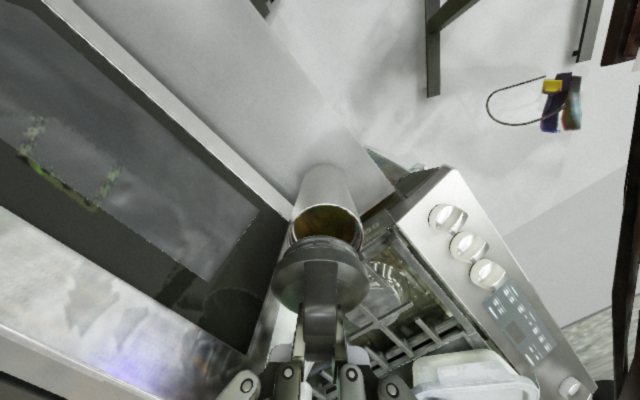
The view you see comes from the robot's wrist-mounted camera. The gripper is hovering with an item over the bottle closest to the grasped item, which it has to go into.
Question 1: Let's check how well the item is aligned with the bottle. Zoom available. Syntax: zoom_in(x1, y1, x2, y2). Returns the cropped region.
zoom_in(210, 130, 450, 370)
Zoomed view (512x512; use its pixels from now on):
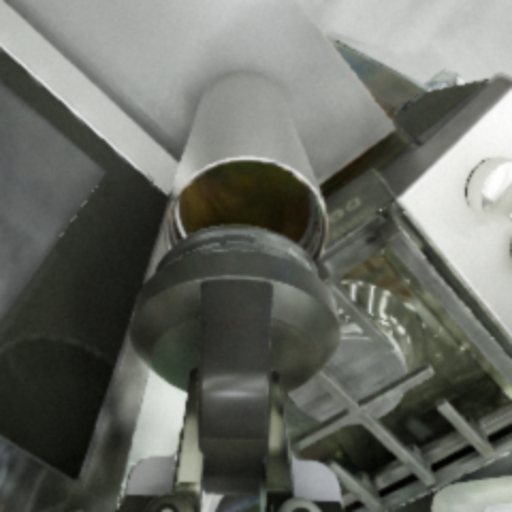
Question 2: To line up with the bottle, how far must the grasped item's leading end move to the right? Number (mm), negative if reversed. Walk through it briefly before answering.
Leading end at (236, 275), bottle at (246, 233)
Gap along the axis ≈ 19.5 mm
Pushed straight in, it lands at (236, 248)
Its miss has a component of 10.2 px to the left
Scale that way ≈ 2.22 px/mm
Offset = 10.2 / 2.22 = 4.6 mm
Answer: 4.6
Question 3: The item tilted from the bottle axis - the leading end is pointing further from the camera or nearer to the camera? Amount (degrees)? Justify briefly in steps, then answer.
If it were straight, the item would be seen about 37° from end-on
It's seen about 53° from end-on
Its rear end leans 53 - 37 = 16° further from the camera, so its leading end points nearer to the camera
Answer: 16 deg nearer
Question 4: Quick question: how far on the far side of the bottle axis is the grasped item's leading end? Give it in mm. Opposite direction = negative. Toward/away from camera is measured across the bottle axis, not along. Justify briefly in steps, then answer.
Leading end at (236, 275), bottle at (246, 233)
Gap along the axis ≈ 19.5 mm
Pushed straight in, it lands at (236, 248)
Its miss has a component of 14.7 px further from the camera
Scale that way ≈ 1.9 px/mm
Offset = 14.7 / 1.9 = 7.7 mm
Answer: 7.7
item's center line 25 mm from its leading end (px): (235, 331)
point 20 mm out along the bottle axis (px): (247, 259)
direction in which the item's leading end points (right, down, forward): [0.01, -0.59, 0.80]
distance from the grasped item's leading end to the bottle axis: 9.0 mm
